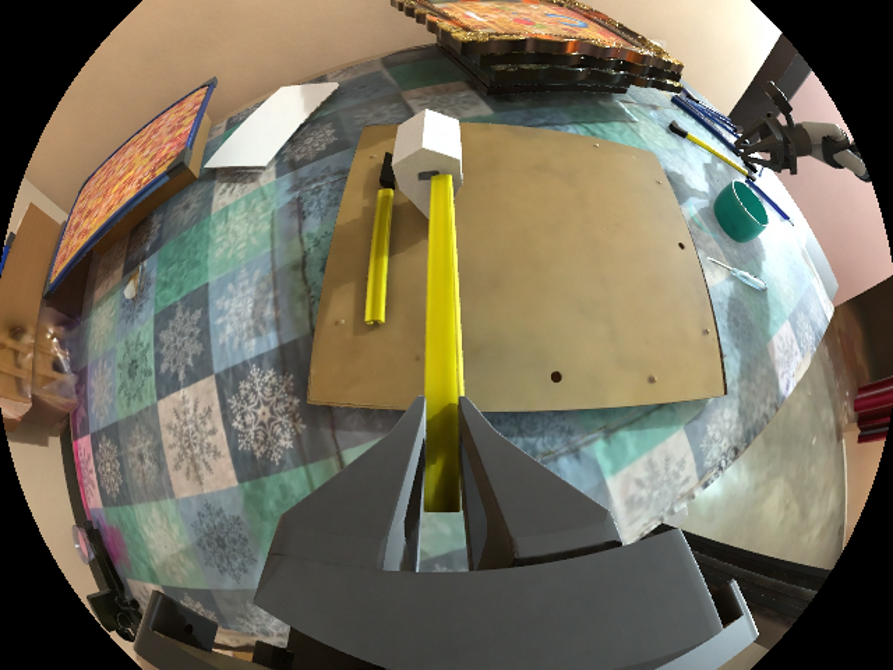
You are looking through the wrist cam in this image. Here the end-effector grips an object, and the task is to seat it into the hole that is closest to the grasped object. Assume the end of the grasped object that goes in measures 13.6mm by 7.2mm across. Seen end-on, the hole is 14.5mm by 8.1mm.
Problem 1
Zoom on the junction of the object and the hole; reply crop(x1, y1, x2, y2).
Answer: crop(360, 150, 500, 290)
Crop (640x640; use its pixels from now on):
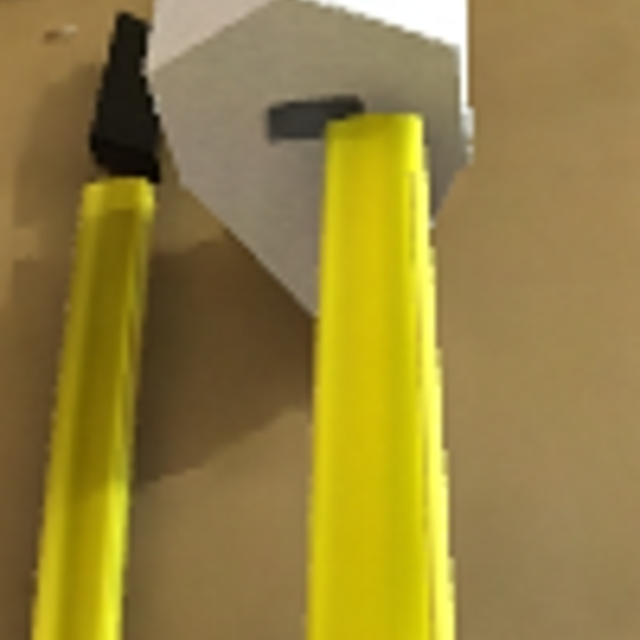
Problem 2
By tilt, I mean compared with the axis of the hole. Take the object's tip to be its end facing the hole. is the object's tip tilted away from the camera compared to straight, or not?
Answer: yes
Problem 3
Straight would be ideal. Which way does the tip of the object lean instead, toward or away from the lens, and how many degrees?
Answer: Away from the lens, 10°
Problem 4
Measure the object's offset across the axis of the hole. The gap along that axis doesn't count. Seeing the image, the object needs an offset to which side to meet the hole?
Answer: The left
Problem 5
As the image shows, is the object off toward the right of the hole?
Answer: Yes
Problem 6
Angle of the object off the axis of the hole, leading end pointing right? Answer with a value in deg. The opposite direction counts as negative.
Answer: 0
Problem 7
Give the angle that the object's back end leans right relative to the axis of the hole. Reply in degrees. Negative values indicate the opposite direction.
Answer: 0
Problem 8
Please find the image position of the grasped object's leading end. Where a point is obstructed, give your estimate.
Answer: (374, 133)
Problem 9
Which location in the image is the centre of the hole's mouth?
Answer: (312, 119)
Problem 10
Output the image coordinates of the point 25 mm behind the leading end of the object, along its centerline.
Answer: (374, 244)
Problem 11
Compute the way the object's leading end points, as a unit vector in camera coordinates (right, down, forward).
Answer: [-0.01, -0.90, 0.44]
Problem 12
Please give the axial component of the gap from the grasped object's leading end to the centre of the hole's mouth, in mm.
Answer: 3
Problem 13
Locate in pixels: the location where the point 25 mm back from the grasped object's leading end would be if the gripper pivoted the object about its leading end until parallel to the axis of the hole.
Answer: (371, 266)
